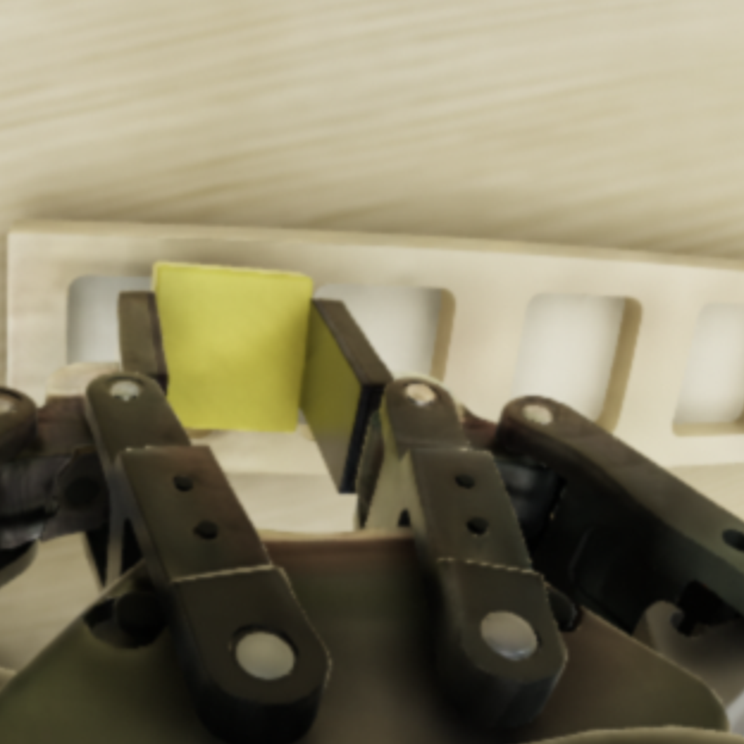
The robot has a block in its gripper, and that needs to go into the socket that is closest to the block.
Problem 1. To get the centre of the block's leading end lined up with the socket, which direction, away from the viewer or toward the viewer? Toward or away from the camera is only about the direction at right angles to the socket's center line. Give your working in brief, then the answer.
Leading end at (220, 342), socket at (144, 360)
Gap along the axis ≈ 7.0 mm
Pushed straight in, it lands at (216, 331)
Its miss has a component of 7.7 px toward the viewer
Scale that way ≈ 4.46 px/mm
Offset = 7.7 / 4.46 = 1.7 mm
Final answer: Away
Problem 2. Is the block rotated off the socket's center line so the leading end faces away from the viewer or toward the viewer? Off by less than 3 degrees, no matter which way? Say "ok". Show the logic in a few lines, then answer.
Leading end at (220, 342)
10 mm back along its center line: (229, 351)
If it were straight, that would be at (228, 359)
The difference has a component of 6.9 px toward the viewer
At about 4.84 px/mm, that's 6.9 / 4.84 = 1.4 mm
Its back end leans asin(1.4 / 10) = 8° that way, so its leading end points away from the viewer
Final answer: Away
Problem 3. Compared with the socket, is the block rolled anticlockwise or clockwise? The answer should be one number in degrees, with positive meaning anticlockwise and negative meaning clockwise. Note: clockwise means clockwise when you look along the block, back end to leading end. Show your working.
Across its leading end, its midline runs from (213, 416) to (228, 266)
Matched to the socket, that would run from (216, 416) to (225, 265)
So it's rolled about 2° clockwise
Final answer: -2
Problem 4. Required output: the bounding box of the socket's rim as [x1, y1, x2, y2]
[62, 274, 230, 439]
